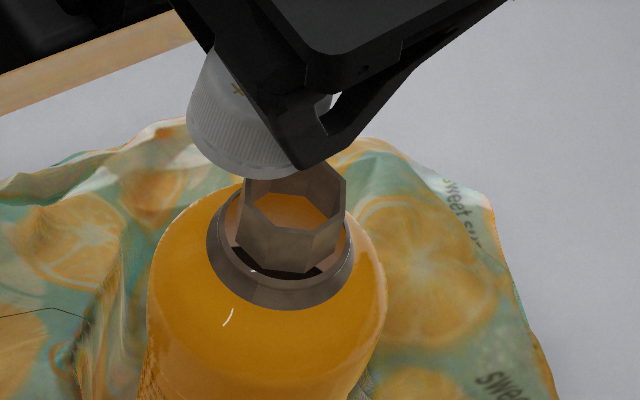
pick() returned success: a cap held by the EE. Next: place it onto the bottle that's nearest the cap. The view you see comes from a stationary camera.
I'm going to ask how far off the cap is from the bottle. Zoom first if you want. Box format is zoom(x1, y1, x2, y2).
zoom(30, 0, 420, 390)
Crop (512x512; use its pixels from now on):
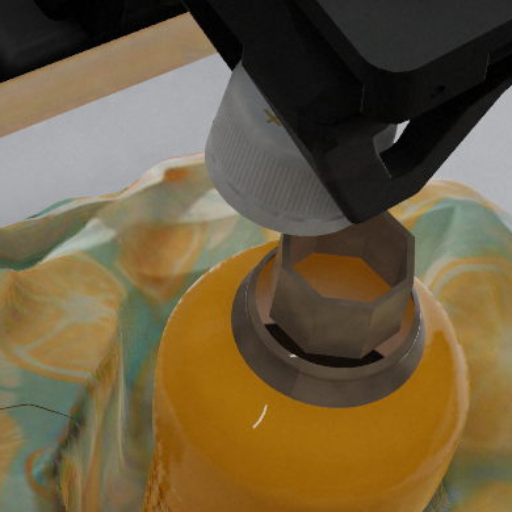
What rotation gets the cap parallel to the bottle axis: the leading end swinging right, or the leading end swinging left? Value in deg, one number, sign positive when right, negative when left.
4
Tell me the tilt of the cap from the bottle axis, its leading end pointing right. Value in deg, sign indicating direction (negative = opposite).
-4
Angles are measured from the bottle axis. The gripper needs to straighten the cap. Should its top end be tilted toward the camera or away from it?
toward
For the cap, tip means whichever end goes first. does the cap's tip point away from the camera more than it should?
no
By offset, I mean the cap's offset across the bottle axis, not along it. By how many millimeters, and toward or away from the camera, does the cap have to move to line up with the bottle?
2.5 mm toward the camera.
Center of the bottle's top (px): (349, 251)
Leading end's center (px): (290, 168)
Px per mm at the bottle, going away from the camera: 4.5
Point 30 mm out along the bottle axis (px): (376, 150)
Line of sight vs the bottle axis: 37°
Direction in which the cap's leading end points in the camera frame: [-0.25, 0.63, 0.74]
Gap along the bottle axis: 16.0 mm
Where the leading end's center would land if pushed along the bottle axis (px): (278, 221)
